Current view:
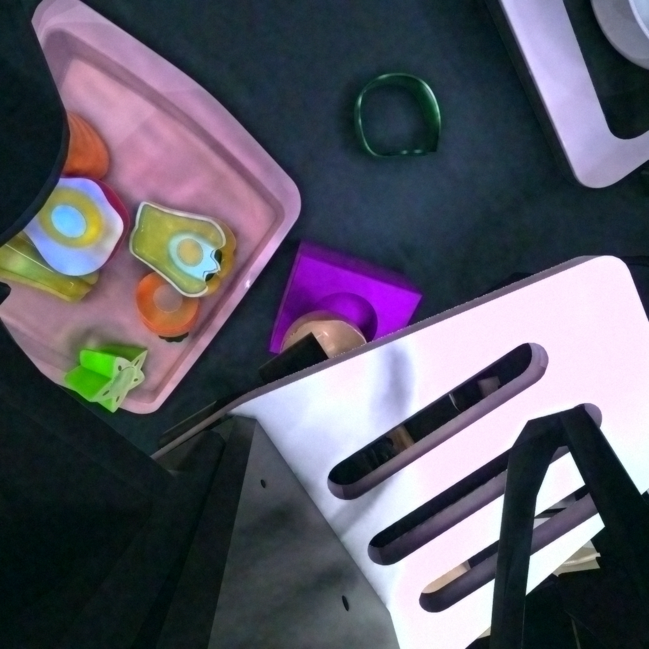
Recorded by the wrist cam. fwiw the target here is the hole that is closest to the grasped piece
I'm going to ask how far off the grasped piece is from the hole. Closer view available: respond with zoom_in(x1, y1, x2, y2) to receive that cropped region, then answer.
zoom_in(230, 230, 410, 410)
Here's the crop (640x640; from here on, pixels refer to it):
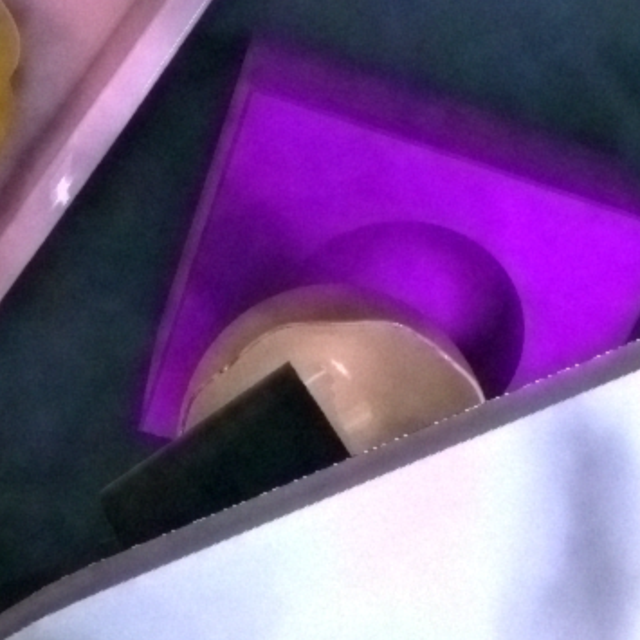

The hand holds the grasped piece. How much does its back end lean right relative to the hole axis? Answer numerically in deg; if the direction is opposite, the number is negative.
+1

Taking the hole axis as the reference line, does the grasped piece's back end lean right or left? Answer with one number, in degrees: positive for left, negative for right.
-1

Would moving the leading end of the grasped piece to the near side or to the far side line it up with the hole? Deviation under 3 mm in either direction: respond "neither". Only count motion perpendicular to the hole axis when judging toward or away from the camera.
far side

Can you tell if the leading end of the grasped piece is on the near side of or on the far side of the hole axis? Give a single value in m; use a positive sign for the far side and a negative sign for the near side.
-0.004

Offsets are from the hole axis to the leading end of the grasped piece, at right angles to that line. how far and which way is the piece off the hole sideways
13 mm left

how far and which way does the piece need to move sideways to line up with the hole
13 mm right
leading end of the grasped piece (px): [322, 359]
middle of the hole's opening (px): [396, 341]
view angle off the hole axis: 28°
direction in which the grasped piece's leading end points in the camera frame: [-0.08, -0.47, 0.88]
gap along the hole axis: 0.010 m
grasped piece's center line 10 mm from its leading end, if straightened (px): [324, 389]
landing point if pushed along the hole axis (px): [319, 330]
